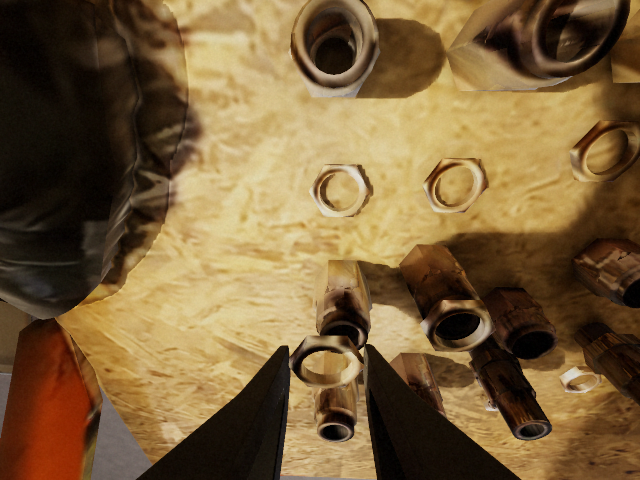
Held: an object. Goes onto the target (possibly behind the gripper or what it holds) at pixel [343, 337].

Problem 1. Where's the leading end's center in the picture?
(326, 358)
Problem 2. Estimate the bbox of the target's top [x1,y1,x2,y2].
[319, 318, 368, 354]
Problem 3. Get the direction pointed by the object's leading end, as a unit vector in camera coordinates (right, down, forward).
[0.01, -0.49, 0.87]
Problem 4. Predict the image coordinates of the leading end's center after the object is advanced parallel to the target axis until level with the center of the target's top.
(327, 329)
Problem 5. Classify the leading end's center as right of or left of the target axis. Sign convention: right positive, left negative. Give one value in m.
-0.007
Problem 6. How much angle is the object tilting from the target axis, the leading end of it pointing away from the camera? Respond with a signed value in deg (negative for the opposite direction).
-2
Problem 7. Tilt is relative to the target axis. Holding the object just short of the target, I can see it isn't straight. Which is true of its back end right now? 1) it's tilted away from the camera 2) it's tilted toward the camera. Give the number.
1
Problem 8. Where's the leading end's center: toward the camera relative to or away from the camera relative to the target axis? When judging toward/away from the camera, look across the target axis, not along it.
toward
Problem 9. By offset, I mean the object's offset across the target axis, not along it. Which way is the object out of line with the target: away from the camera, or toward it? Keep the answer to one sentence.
It is out of line toward the camera.
